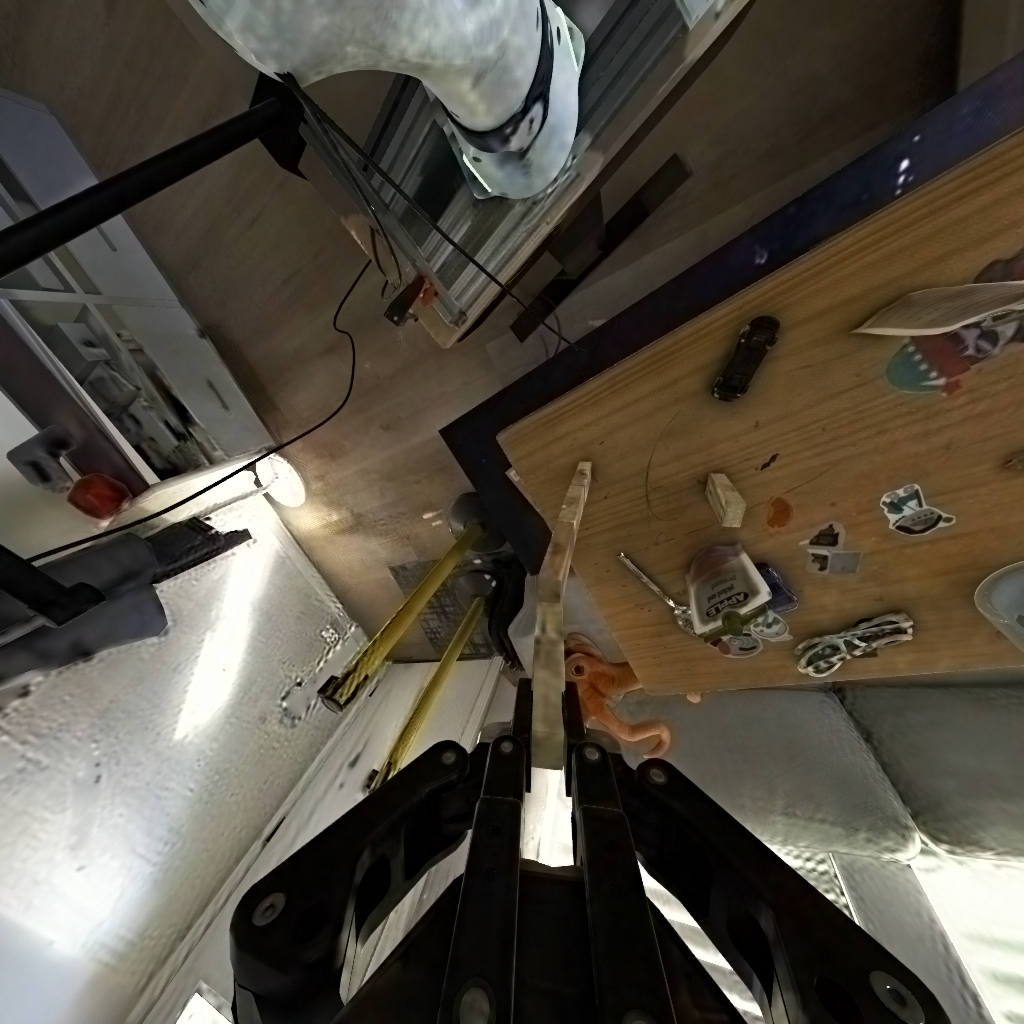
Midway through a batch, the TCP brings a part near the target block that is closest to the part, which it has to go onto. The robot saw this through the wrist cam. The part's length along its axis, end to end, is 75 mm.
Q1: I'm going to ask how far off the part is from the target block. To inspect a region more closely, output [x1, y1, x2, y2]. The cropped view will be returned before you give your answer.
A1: [390, 500, 650, 760]
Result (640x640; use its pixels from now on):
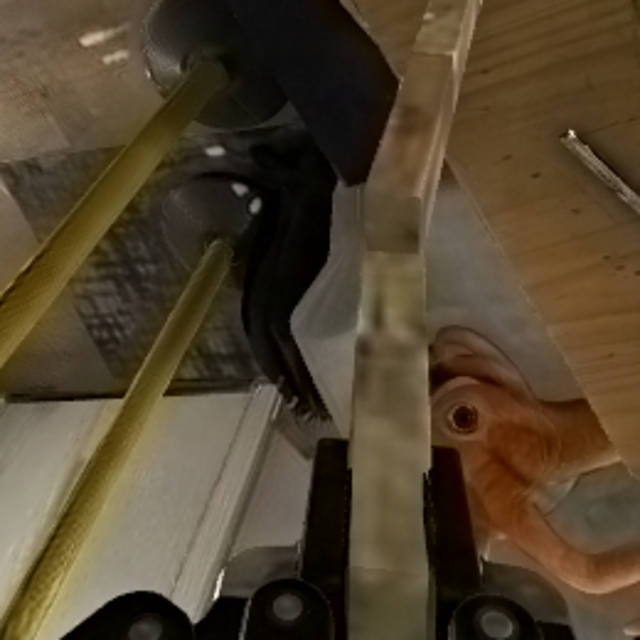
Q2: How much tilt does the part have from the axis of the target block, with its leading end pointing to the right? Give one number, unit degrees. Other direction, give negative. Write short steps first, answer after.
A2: Leading end at (390,291)
50 mm back along its center line: (388,475)
If it were straight, that would be at (341,479)
The difference has a component of 43.9 px to the right
At about 5.32 px/mm, that's 43.9 / 5.32 = 8.3 mm
Its back end leans asin(8.3 / 50) = 10° that way, so its leading end points to the left
Answer: -10
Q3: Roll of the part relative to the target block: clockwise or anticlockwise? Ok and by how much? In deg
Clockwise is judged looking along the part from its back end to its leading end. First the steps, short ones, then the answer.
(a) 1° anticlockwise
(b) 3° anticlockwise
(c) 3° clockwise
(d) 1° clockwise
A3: Across its leading end, its midline runs from (360,289) to (421,294)
Matched to the target block, that would run from (360,290) to (421,292)
So it's rolled about 3° clockwise
Answer: c
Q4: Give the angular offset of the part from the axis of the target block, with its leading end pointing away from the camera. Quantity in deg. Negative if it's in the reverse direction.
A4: 6
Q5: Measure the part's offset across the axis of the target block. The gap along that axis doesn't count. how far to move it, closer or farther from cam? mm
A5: closer, 1.7 mm
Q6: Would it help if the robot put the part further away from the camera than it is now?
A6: No
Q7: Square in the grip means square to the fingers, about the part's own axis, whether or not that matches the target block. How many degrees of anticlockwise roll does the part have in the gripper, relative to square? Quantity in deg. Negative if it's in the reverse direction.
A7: -1
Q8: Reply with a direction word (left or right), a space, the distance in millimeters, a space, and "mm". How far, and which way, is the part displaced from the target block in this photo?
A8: right 3.7 mm
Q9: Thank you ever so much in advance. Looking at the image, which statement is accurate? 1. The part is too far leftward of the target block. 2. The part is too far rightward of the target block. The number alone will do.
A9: 2
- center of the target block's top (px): (391,230)
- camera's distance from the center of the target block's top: 22.2 cm
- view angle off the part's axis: 42°
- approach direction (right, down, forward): [0.29, -0.46, 0.84]
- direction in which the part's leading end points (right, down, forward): [0.11, -0.41, 0.91]
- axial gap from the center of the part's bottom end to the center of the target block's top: 19.1 mm
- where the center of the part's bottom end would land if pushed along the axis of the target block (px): (404,239)
